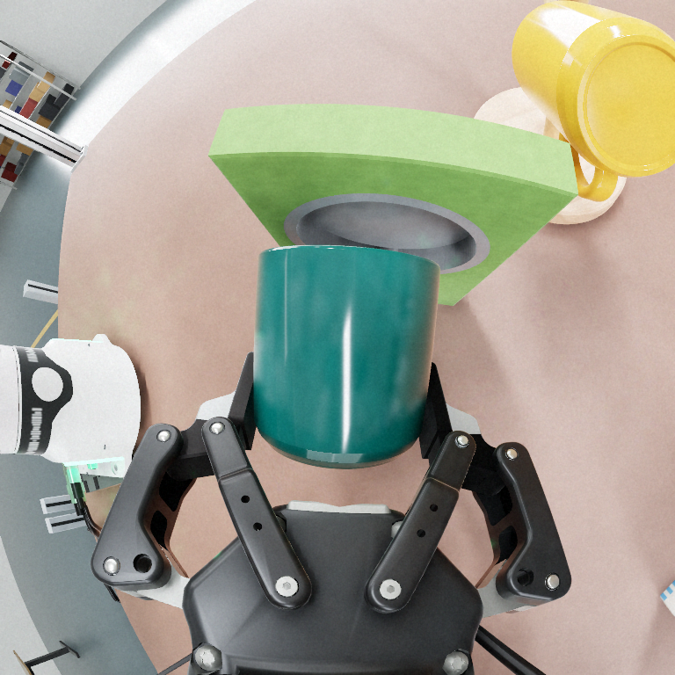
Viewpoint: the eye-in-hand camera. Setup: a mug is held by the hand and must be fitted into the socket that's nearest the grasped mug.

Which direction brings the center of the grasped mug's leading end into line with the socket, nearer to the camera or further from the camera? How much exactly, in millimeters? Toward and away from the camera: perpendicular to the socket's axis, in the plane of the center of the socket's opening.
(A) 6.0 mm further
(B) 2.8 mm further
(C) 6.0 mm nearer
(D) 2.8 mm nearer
A
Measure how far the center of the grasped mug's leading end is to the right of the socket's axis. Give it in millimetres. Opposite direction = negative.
-14.1
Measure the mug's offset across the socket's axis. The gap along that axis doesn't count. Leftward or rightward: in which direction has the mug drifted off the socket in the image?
Leftward
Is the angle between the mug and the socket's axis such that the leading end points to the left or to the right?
left
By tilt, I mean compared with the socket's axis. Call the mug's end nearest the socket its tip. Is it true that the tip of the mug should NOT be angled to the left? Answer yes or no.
yes
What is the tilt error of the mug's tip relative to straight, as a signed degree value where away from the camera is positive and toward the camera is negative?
-10.4°
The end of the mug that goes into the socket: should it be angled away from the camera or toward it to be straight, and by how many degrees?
Away from the camera, 10.4°
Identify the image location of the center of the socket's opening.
[385, 244]
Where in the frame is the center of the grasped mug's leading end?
[349, 260]
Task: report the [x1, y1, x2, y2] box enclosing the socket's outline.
[296, 201, 476, 272]
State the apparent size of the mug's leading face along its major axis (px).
182 px
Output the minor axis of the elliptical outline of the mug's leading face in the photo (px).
24 px
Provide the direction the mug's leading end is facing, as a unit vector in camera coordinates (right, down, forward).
[0.07, -0.99, -0.10]
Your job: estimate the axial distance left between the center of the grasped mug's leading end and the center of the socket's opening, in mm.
11.3 mm
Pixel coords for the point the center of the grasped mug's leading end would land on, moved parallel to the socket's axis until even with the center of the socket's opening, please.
[352, 235]
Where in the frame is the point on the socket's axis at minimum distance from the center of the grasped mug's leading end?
[383, 269]
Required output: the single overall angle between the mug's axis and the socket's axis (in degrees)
11.0°
